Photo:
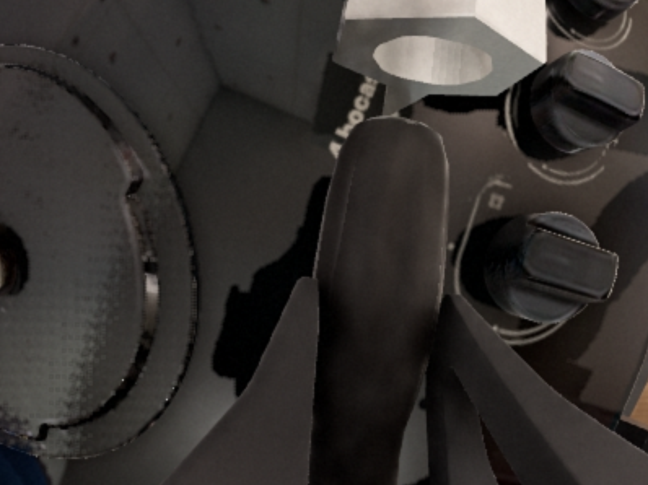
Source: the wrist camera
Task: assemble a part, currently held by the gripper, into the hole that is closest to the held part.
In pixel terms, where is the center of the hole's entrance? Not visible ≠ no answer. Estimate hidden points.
(432, 63)
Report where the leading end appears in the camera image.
(397, 126)
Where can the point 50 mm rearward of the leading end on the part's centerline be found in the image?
(368, 350)
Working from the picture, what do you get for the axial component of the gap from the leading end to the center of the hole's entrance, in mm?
16 mm
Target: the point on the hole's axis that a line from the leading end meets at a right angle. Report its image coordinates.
(424, 129)
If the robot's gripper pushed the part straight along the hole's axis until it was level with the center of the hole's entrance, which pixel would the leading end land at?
(406, 60)
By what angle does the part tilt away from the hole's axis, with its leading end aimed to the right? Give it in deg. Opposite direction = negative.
-1
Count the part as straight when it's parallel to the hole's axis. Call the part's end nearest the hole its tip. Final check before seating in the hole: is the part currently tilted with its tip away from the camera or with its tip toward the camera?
It is tilted with its tip 6° away from the camera.
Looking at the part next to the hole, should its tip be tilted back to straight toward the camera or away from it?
Its tip should be tilted back toward the camera.
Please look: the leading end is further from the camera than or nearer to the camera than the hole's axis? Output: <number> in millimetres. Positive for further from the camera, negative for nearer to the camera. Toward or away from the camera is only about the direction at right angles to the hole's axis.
0
